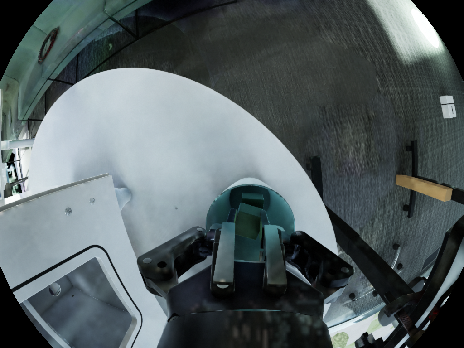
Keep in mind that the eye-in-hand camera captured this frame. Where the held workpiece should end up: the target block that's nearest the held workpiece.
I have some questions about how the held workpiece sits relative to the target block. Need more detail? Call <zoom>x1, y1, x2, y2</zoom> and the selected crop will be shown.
<zoom>200, 160, 300, 260</zoom>
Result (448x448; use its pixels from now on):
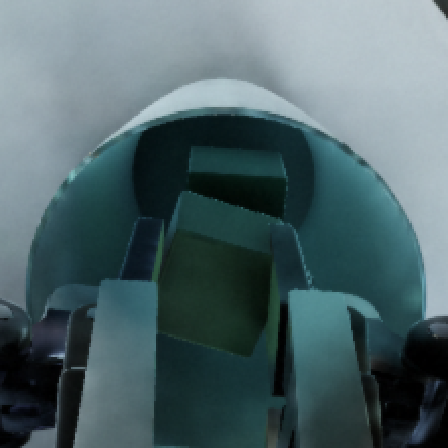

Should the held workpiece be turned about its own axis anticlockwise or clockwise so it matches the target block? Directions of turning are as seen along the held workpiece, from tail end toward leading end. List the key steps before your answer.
Across its leading end, its midline runs from [166, 234] to [265, 263]
Matched to the target block, that would run from [163, 245] to [267, 252]
So it's rolled about 14° clockwise
Final answer: Anticlockwise

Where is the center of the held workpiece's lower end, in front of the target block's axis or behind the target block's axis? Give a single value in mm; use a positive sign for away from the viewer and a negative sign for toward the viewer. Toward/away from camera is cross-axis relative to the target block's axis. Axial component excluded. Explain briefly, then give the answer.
Leading end at [216, 249], target block at [233, 222]
Gap along the axis ≈ 10.9 mm
Pushed straight on, it lands at [216, 232]
Its miss has a component of 9.0 px away from the viewer
Scale that way ≈ 3.6 px/mm
Offset = 9.0 / 3.6 = 2.5 mm
Final answer: 2.5

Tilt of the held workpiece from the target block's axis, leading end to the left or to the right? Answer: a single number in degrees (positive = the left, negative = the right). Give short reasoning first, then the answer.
Leading end at [216, 249]
20 mm back along its center line: [215, 286]
If it were straight, that would be at [215, 285]
The difference has a component of 0.2 px to the left
At about 4.57 px/mm, that's 0.2 / 4.57 = 0.0 mm
Its tail end leans asin(0.0 / 20) = 0° that way
Final answer: 0

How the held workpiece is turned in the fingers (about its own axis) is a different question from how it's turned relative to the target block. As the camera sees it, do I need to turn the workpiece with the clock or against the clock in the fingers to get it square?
against

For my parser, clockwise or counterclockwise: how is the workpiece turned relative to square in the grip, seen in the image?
clockwise

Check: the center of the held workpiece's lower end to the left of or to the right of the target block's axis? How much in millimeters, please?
4.6 mm left

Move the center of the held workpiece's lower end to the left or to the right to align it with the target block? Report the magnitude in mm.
4.6 mm right

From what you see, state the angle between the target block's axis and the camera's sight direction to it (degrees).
22

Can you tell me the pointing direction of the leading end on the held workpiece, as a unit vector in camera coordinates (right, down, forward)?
[0.09, -0.18, 0.98]

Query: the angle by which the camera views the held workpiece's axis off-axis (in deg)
24

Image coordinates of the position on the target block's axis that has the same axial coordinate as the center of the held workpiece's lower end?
[234, 239]

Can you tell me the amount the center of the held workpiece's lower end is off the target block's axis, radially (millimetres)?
5.2
